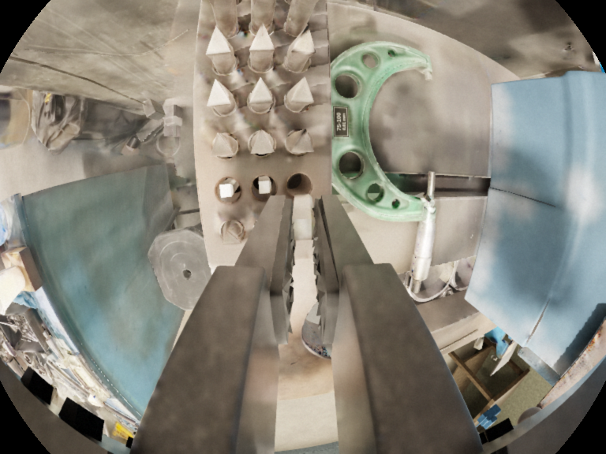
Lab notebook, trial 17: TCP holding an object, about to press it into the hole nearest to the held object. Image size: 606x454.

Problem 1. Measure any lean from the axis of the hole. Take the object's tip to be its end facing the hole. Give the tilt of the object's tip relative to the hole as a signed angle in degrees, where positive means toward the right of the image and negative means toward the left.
+10°

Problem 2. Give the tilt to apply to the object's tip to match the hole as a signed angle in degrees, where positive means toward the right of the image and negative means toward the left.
-10°

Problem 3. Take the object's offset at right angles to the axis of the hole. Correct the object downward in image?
No

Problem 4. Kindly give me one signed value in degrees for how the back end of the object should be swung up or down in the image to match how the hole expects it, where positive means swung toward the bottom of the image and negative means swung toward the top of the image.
-6°

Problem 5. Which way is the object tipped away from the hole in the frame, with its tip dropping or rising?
rising

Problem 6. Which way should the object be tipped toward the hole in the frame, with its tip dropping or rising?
dropping

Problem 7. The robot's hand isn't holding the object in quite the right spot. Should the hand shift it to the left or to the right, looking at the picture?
It should shift it to the right.
